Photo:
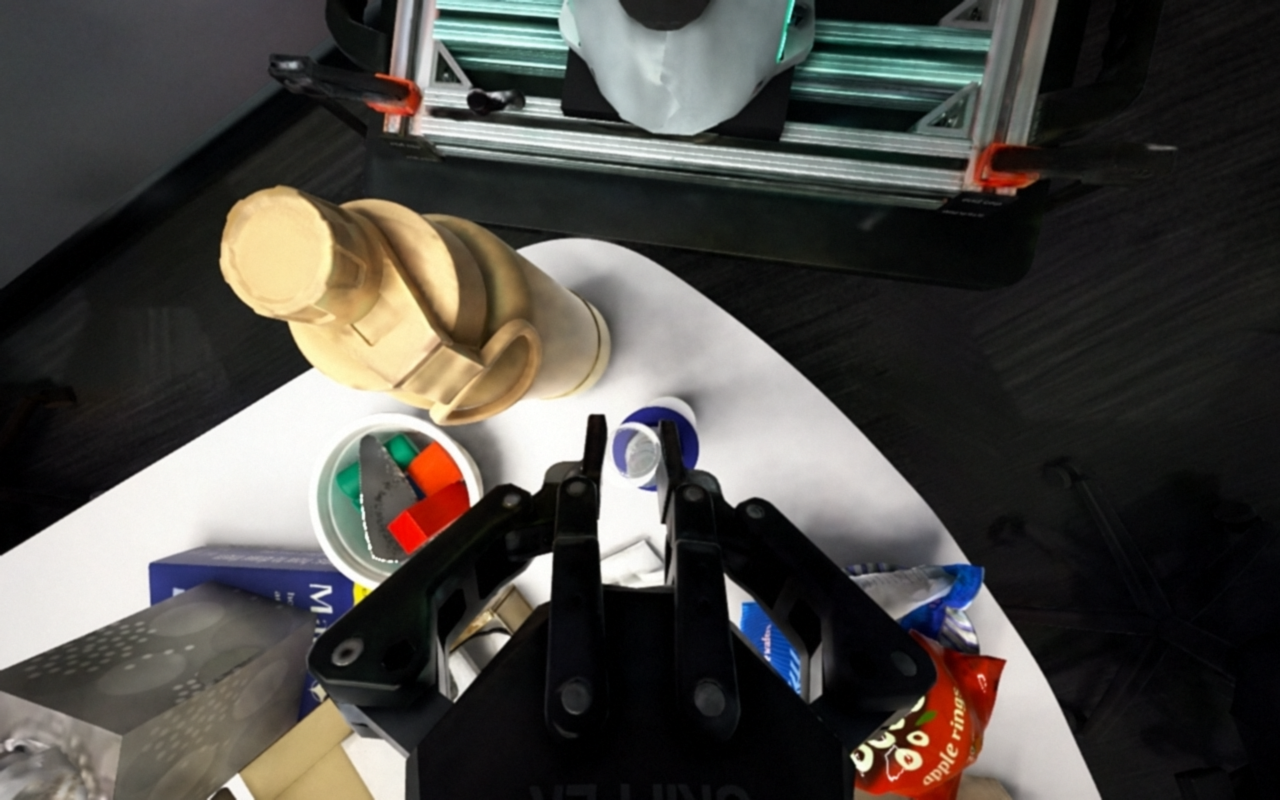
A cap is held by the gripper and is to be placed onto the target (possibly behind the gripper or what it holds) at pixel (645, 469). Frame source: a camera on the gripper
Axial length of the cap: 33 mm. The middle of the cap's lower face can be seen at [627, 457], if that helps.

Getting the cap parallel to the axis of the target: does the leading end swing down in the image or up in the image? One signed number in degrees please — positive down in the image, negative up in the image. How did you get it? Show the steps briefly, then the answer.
Leading end at [627, 457]
30 mm back along its center line: [632, 450]
If it were straight, that would be at [616, 472]
The difference has a component of 21.4 px up in the image
At about 2.65 px/mm, that's 21.4 / 2.65 = 8.1 mm
Its back end leans asin(8.1 / 30) = 16° that way, so its leading end points down in the image
Answer: -16
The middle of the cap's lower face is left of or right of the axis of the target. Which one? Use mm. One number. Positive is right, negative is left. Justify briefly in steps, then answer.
Leading end at [627, 457], target at [645, 469]
Gap along the axis ≈ 4.6 mm
Pushed straight on, it lands at [629, 455]
Its miss has a component of 16.3 px left
Scale that way ≈ 2.18 px/mm
Offset = 16.3 / 2.18 = 7.5 mm
Answer: -7.5
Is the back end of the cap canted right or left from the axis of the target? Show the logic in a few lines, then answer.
Leading end at [627, 457]
30 mm back along its center line: [632, 450]
If it were straight, that would be at [616, 472]
The difference has a component of 15.5 px right
At about 2.65 px/mm, that's 15.5 / 2.65 = 5.8 mm
Its back end leans asin(5.8 / 30) = 11° that way, so its leading end points left
Answer: right
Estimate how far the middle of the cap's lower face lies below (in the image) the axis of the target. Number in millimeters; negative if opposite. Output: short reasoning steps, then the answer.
Leading end at [627, 457], target at [645, 469]
Gap along the axis ≈ 4.6 mm
Pushed straight on, it lands at [629, 455]
Its miss has a component of 13.2 px up in the image
Scale that way ≈ 2.17 px/mm
Offset = 13.2 / 2.17 = 6.1 mm
Answer: -6.1
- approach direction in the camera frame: [0.11, -0.05, 0.99]
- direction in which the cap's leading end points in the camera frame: [-0.09, 0.22, 0.97]
